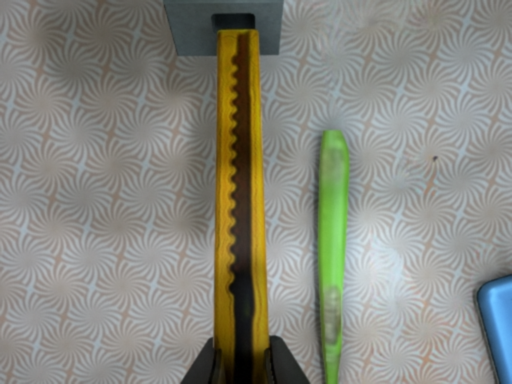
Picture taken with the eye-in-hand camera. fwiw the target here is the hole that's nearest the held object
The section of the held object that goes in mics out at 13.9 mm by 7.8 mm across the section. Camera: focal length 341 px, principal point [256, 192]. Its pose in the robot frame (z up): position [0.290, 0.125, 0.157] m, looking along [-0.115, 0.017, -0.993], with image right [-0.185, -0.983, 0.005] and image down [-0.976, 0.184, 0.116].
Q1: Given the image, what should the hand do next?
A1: Tilt the held object's back end 5° towards the camera, pivoting on its leading end. Shift the held object 0.2 cm left and 0.2 cm towards the camera. Then slide it straight in.
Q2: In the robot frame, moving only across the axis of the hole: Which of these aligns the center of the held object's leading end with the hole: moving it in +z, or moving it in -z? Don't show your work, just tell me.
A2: +z
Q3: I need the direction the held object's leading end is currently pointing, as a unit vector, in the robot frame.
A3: [0.90, -0.15, -0.42]
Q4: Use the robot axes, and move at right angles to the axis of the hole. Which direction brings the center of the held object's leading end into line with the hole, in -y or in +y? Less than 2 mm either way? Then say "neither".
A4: neither
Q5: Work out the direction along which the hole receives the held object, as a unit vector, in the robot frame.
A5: [0.86, -0.14, -0.49]
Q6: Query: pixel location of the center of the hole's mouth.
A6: [233, 24]
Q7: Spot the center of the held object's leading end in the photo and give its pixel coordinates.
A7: [238, 36]
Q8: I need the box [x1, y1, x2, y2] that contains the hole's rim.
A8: [210, 13, 255, 34]
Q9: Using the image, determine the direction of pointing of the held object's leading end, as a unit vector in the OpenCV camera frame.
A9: [-0.02, -0.95, 0.31]
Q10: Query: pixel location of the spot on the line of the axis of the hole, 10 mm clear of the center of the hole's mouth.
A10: [233, 46]
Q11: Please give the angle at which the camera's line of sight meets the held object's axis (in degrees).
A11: 47°
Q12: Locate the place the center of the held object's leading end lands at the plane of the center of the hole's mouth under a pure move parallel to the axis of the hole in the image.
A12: [238, 29]
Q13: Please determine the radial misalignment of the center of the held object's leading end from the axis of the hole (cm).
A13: 0.3 cm
